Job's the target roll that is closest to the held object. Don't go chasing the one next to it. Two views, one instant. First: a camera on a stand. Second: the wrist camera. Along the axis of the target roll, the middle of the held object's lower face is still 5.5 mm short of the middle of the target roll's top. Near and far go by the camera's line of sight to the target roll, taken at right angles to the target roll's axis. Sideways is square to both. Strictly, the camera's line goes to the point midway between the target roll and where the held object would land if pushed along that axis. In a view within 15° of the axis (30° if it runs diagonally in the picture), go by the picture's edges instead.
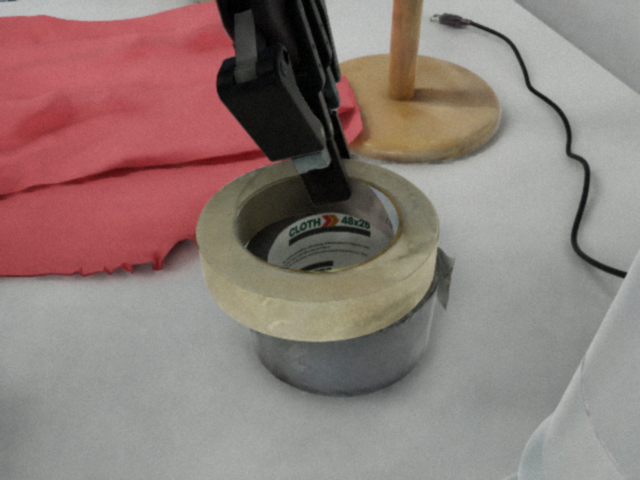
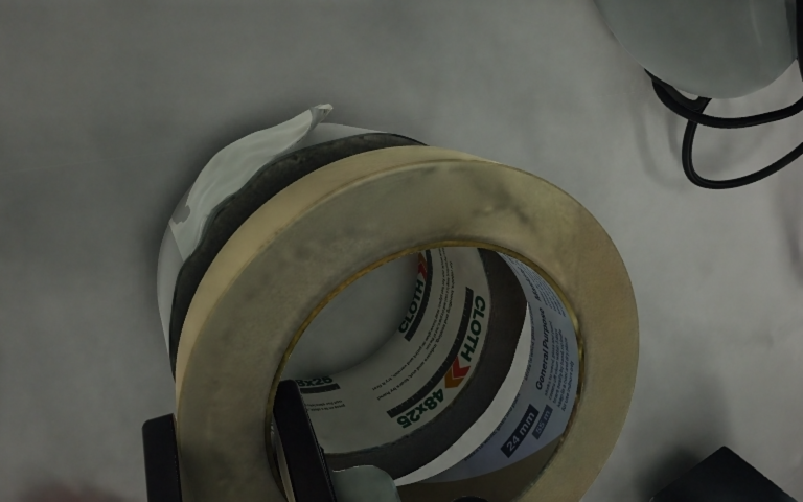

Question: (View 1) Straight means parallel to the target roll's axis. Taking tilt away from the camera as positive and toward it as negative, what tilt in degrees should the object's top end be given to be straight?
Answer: -4°

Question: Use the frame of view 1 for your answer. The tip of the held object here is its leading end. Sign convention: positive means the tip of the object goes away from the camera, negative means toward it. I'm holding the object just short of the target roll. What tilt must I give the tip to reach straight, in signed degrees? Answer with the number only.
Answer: 4

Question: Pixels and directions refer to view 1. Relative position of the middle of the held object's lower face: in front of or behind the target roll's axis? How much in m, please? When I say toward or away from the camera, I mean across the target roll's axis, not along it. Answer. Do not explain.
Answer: in front, 0.0049 m
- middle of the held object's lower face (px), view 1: (318, 257)
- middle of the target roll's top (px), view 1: (340, 258)
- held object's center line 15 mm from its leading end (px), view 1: (318, 233)
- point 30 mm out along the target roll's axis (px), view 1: (340, 213)
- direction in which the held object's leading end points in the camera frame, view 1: [0.02, 0.78, 0.62]
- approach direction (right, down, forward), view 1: [0.01, 0.74, 0.67]
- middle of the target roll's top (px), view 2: (369, 326)
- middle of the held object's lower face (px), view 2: (403, 361)
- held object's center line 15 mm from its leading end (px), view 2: (424, 386)
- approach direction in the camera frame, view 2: [-0.40, -0.24, 0.88]
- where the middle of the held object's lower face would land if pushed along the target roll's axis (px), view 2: (395, 353)
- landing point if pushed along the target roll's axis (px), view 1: (318, 264)
